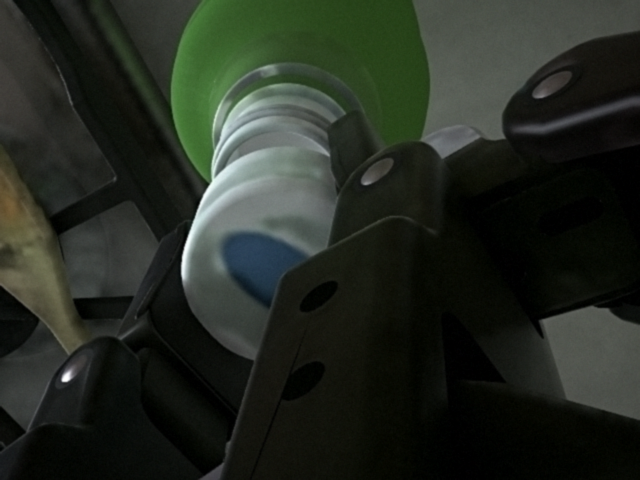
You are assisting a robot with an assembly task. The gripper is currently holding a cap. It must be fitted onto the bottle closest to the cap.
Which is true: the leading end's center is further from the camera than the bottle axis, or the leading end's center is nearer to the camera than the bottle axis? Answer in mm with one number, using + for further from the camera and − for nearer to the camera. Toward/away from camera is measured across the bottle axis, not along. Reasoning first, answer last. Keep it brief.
Leading end at [287, 234], bottle at [281, 189]
Gap along the axis ≈ 16.7 mm
Pushed straight on, it lands at [293, 193]
Its miss has a component of 1.8 px further from the camera
Scale that way ≈ 4.94 px/mm
Offset = 1.8 / 4.94 = 0.4 mm
So: 0.4

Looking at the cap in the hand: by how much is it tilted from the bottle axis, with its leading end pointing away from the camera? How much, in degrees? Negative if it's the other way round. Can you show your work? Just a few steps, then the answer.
If it were straight, the cap would be seen about 28° from end-on
It's seen about 22° from end-on
Its back end leans 28 - 22 = 6° nearer to the camera, so its leading end points further from the camera
So: 6

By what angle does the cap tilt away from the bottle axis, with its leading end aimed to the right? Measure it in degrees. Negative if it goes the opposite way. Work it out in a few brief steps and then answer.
Leading end at [287, 234]
10 mm back along its center line: [285, 259]
If it were straight, that would be at [282, 265]
The difference has a component of 1.8 px to the right
At about 6.61 px/mm, that's 1.8 / 6.61 = 0.3 mm
Its back end leans asin(0.3 / 10) = 2° that way, so its leading end points to the left
So: -2

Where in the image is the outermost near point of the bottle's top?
[292, 122]

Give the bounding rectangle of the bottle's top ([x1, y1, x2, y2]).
[210, 122, 350, 250]

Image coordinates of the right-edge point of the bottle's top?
[350, 201]

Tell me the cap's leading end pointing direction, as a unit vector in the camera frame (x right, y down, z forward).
[-0.01, -0.39, 0.92]
